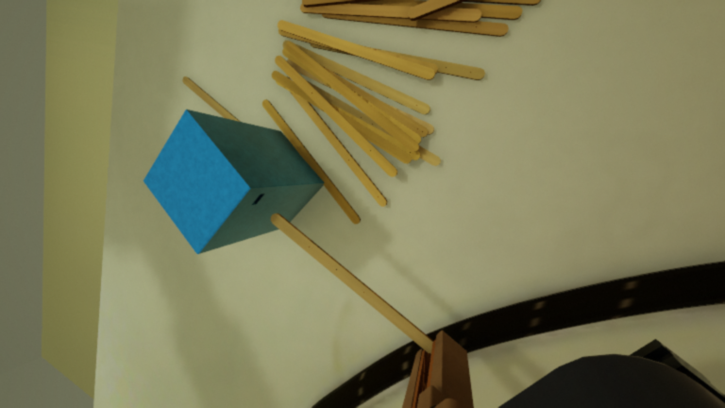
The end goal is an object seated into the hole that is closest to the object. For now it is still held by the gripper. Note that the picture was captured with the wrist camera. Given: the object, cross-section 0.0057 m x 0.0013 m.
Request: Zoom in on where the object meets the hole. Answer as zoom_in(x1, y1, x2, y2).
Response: zoom_in(220, 170, 320, 270)
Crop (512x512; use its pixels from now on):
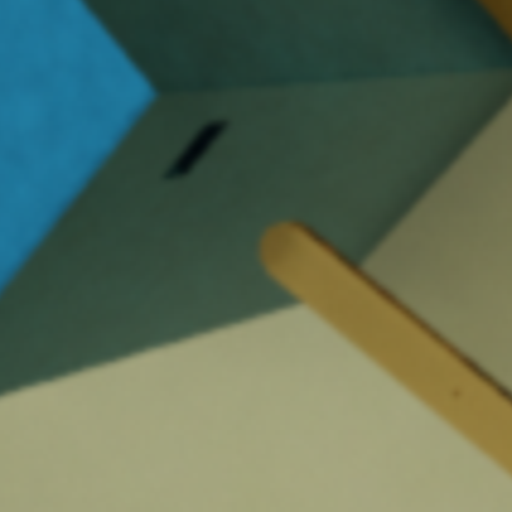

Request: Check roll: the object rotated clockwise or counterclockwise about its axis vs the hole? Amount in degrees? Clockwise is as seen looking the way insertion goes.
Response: Hard to tell from this view: probably between 10.0° clockwise and 26.0° counterclockwise. I'd look again from closer, or from another side.

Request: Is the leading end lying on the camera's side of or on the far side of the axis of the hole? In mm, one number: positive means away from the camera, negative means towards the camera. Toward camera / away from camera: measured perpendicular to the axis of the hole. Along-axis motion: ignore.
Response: 4.1

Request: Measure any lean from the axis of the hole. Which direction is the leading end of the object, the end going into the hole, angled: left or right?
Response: left

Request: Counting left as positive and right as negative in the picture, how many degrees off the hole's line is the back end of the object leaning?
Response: -10.5°
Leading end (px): (267, 233)
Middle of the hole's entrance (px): (195, 150)
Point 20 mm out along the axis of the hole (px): (327, 312)
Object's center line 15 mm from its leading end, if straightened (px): (365, 353)
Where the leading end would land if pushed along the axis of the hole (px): (209, 161)
